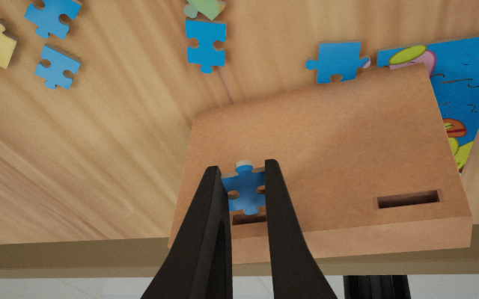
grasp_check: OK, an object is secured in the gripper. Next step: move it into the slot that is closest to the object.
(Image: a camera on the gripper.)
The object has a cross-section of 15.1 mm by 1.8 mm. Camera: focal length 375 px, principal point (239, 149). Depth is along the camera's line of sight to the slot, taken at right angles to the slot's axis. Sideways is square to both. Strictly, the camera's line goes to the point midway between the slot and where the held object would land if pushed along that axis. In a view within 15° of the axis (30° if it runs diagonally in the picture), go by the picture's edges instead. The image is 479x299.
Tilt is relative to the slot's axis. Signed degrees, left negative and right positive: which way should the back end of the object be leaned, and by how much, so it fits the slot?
-14°
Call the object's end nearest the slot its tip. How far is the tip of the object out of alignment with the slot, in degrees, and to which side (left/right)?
14 degrees, left
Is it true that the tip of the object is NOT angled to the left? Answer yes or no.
no
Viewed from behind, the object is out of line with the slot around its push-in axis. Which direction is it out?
Counterclockwise
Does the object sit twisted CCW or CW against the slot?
It sits twisted 13° CCW.
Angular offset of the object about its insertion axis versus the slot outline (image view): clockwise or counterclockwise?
counterclockwise
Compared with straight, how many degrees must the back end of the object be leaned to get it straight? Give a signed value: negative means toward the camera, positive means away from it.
+11°
